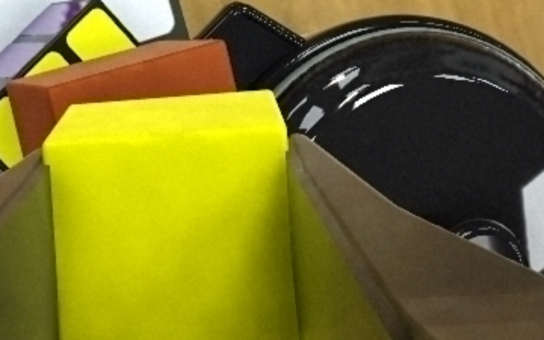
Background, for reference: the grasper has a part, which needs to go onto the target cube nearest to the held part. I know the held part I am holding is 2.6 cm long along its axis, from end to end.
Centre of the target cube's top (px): (161, 157)
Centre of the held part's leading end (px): (178, 197)
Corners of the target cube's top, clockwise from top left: (45, 87), (226, 37), (271, 222), (93, 283)
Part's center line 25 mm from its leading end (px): (173, 253)
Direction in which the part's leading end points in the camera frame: [0.05, -0.05, 1.00]
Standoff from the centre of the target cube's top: 7.2 mm
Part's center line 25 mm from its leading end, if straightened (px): (261, 226)
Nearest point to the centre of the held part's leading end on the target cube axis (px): (180, 162)
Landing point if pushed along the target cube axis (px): (159, 191)
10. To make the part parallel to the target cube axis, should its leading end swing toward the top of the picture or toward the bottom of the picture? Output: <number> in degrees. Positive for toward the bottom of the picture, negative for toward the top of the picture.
12
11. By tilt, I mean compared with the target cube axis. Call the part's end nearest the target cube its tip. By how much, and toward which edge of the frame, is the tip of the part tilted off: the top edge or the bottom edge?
12° toward the top edge
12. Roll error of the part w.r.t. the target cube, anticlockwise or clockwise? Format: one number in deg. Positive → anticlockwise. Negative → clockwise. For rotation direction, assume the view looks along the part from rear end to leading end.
-9
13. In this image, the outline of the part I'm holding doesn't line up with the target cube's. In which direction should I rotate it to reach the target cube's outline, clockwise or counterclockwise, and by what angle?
Counterclockwise, 9°.
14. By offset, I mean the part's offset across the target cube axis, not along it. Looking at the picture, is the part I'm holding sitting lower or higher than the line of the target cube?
lower
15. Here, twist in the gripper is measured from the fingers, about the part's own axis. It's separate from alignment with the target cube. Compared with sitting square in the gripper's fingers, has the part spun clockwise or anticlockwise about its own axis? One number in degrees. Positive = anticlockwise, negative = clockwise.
1
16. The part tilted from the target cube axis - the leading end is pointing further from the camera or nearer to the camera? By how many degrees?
Further, 19 degrees
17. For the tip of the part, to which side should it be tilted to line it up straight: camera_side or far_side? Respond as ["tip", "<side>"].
["tip", "camera_side"]
